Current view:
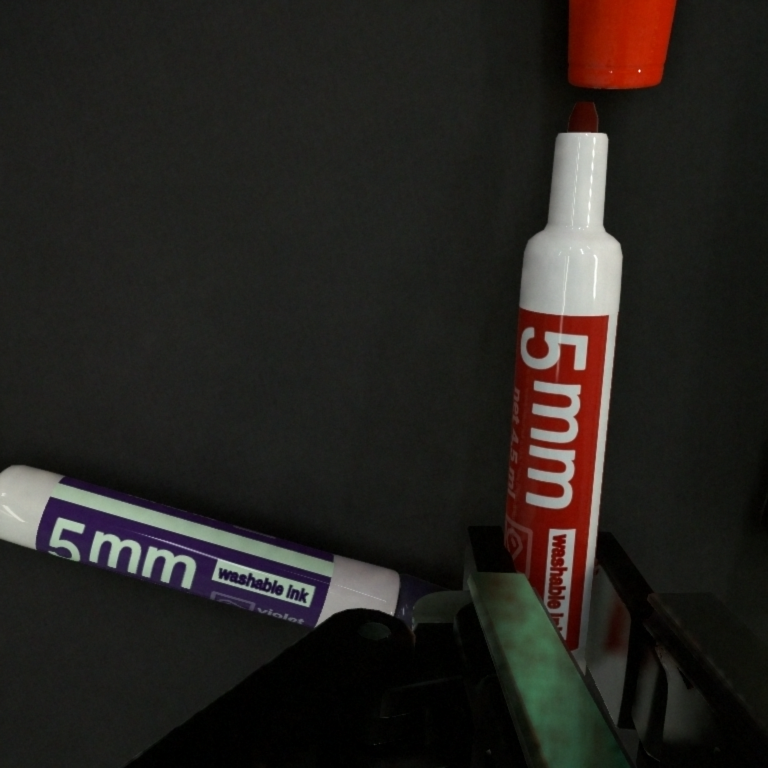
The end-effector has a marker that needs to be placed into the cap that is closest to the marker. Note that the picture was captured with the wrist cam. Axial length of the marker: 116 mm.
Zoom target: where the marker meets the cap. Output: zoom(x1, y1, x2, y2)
zoom(450, 40, 700, 290)
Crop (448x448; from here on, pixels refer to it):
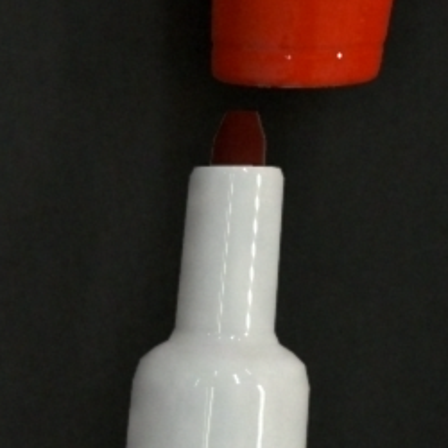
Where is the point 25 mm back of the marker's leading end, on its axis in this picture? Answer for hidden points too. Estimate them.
[220, 379]
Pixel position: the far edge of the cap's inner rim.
[293, 69]
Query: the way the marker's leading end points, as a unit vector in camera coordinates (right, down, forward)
[0.02, -0.97, -0.25]
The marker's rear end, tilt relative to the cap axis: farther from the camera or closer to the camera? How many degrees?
Closer, 13°
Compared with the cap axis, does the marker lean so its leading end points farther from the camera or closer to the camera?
Farther
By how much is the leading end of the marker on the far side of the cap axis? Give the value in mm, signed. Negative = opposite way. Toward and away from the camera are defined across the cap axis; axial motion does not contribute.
-6.0
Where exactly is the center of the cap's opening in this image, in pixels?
[293, 77]
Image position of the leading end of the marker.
[241, 111]
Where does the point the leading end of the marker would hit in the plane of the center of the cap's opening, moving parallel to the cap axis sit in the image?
[243, 85]
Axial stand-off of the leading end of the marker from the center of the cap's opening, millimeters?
2.4 mm
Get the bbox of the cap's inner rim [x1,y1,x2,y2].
[222, 69, 366, 86]
